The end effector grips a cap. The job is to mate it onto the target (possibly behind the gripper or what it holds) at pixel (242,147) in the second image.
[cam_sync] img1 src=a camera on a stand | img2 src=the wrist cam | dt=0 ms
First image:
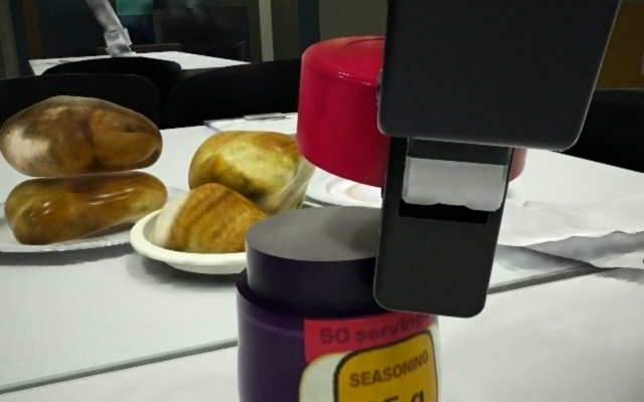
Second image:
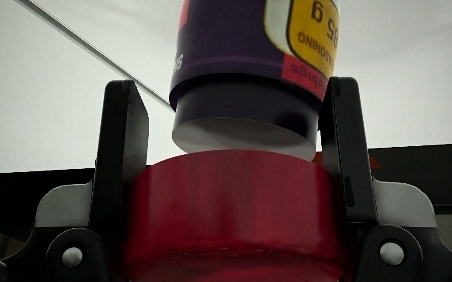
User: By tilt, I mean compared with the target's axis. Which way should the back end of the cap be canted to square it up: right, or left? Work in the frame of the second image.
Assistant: It should be canted left.
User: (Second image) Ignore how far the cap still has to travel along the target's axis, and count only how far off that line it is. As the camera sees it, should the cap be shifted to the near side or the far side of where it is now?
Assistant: the far side
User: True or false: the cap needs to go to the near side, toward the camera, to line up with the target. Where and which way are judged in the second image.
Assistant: False
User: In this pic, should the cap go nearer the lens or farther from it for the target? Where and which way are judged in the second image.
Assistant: Farther
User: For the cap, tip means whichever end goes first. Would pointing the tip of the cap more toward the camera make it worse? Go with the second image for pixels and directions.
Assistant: No
